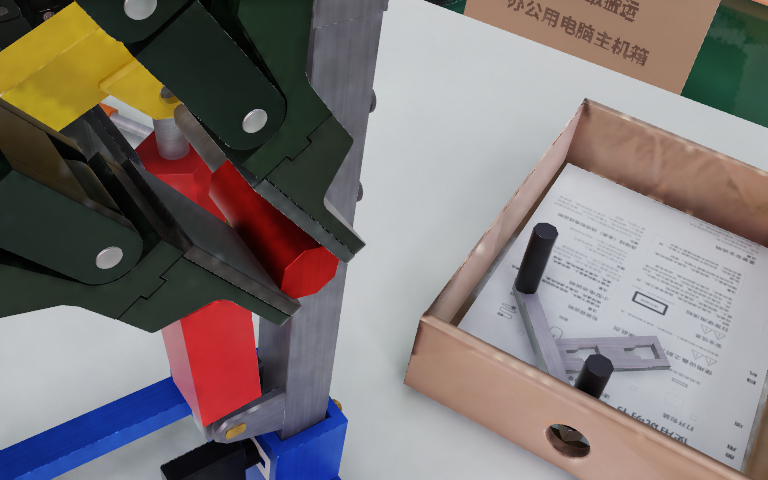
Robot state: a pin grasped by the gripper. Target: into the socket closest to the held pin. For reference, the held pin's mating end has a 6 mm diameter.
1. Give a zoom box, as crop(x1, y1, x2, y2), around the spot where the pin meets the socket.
crop(140, 30, 290, 180)
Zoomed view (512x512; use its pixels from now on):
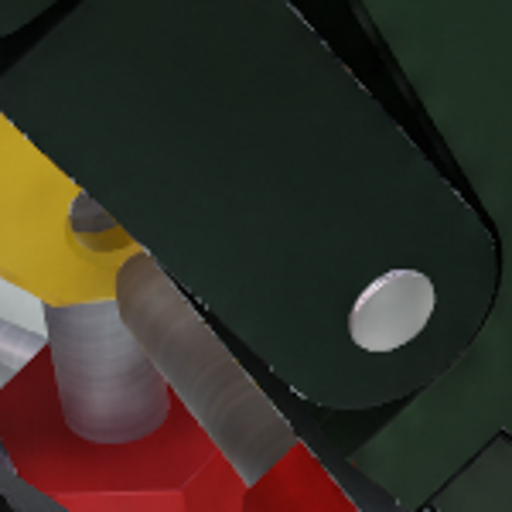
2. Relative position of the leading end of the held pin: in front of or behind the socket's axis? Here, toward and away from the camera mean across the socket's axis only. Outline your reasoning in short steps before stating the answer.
Leading end at (146, 278), socket at (118, 214)
Gap along the axis ≈ 8.0 mm
Pushed straight in, it lands at (90, 209)
Its miss has a component of 21.1 px toward the viewer
Scale that way ≈ 11.59 px/mm
Offset = 21.1 / 11.59 = 1.8 mm
So: in front
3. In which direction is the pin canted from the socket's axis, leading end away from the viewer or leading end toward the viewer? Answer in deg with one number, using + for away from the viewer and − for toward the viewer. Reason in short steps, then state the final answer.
If it were straight, the pin would be seen about 44° from end-on
It's seen about 40° from end-on
Its back end leans 44 - 40 = 4° toward the viewer, so its leading end points away from the viewer
So: 4
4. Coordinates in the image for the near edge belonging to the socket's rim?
(94, 184)
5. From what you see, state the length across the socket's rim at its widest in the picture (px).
98 px
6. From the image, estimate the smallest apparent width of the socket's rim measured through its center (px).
74 px
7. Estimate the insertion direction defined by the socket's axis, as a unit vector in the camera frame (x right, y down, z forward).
[-0.58, -0.63, 0.51]
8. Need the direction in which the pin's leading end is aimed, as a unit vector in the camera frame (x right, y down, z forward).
[-0.55, -0.61, 0.57]
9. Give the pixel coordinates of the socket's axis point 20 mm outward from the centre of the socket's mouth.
(263, 389)
